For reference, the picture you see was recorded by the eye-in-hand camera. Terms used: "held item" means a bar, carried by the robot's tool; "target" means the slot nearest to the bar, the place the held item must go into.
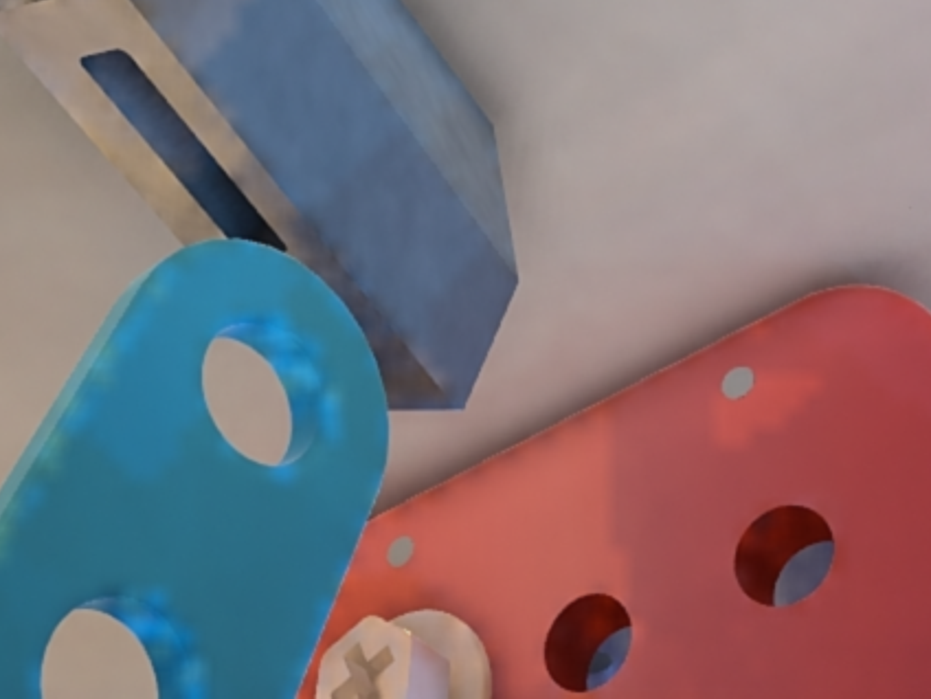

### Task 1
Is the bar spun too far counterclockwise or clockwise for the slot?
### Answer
Counterclockwise

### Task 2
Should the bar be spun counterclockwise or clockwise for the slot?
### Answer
Clockwise

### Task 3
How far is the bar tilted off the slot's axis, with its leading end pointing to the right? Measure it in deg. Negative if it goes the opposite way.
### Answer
0

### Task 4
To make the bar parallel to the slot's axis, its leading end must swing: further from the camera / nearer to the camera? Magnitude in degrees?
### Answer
nearer, 9°

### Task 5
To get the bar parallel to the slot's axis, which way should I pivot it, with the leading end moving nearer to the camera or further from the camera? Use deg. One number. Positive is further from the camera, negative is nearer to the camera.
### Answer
-9

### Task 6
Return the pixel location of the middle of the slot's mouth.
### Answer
[186, 158]

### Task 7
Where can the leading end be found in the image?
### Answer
[305, 286]

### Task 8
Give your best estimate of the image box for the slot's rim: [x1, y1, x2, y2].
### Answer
[75, 47, 291, 256]

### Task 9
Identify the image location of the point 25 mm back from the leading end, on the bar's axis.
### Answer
[219, 456]

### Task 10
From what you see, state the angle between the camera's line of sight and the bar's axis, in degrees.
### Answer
50°

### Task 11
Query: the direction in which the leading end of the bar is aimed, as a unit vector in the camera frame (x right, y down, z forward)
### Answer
[0.33, -0.64, 0.69]

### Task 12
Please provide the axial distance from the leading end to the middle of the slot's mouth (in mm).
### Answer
7.4 mm

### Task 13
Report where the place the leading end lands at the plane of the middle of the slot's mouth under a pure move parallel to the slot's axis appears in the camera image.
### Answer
[331, 236]

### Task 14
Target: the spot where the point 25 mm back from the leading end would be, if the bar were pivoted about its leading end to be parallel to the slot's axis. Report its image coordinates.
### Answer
[207, 471]

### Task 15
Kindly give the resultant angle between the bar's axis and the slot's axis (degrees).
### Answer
9°

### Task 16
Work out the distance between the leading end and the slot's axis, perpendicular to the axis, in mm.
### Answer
18.9 mm
